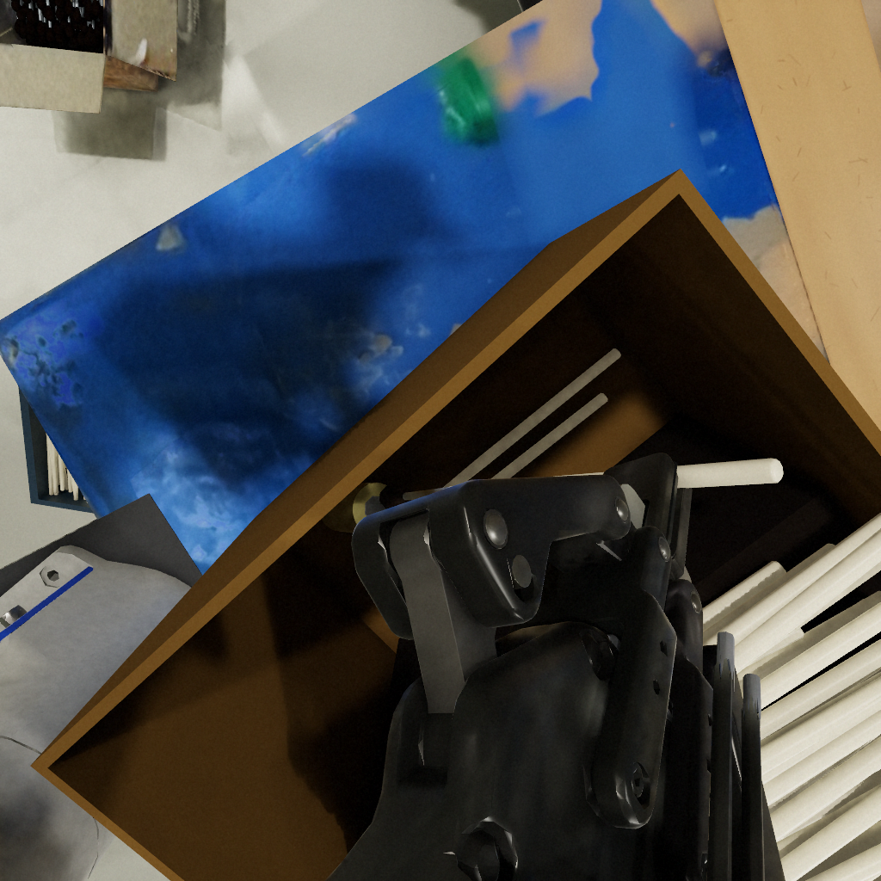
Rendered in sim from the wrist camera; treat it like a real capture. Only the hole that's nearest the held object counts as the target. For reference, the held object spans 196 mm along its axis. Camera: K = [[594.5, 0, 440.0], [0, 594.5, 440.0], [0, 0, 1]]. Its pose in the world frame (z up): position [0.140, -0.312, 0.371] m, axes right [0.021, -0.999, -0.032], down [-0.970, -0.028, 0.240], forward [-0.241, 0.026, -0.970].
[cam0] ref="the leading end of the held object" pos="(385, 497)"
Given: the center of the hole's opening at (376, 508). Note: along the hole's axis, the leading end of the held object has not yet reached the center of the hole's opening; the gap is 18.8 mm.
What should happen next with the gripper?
Tilt the held object's back end 2 degrees toward the bottom of the picture and 3 degrees nearer to the camera, pivoting on its leading end. Shift the held object 0.59 cm toward the bottom of the picture and 0.43 cm further from the camera. Then push it straight in.
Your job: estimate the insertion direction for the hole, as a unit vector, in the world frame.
[-0.29, 0.55, -0.78]
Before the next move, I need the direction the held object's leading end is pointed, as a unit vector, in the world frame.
[-0.32, 0.60, -0.74]
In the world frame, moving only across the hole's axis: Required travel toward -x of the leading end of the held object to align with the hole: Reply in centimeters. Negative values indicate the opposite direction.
0.63
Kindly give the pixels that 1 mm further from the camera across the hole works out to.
1.7
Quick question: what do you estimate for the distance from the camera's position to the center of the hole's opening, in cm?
32.9 cm
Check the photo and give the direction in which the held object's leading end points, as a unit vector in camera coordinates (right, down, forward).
[-0.58, 0.11, 0.81]
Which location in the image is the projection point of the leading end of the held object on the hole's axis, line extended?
(392, 509)
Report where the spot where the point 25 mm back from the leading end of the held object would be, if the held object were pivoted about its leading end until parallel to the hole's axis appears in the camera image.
(408, 497)
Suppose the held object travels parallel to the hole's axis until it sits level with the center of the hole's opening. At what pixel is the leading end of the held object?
(369, 497)
